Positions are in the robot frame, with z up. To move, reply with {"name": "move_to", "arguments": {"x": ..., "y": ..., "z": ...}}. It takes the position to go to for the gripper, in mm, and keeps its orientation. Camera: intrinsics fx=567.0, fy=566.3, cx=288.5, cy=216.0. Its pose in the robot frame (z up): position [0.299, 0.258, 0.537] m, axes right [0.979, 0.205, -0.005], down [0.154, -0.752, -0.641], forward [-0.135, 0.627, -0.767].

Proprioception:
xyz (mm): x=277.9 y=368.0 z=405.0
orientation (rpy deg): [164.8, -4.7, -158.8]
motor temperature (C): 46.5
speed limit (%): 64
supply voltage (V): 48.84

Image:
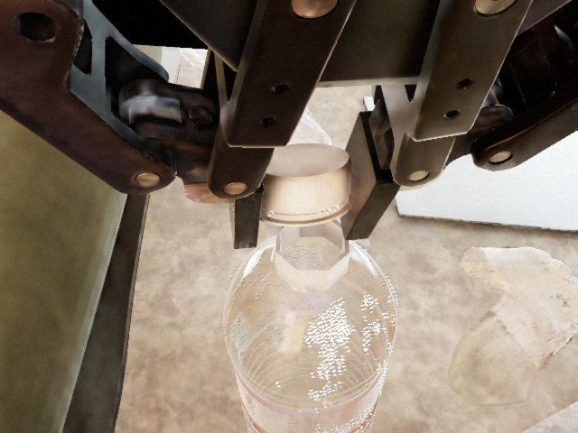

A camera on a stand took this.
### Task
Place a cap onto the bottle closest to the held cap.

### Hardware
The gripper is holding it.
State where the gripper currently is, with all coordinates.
x=277.9 y=368.0 z=405.0
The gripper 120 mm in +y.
{"name": "move_to", "arguments": {"x": 277.9, "y": 488.0, "z": 405.0}}
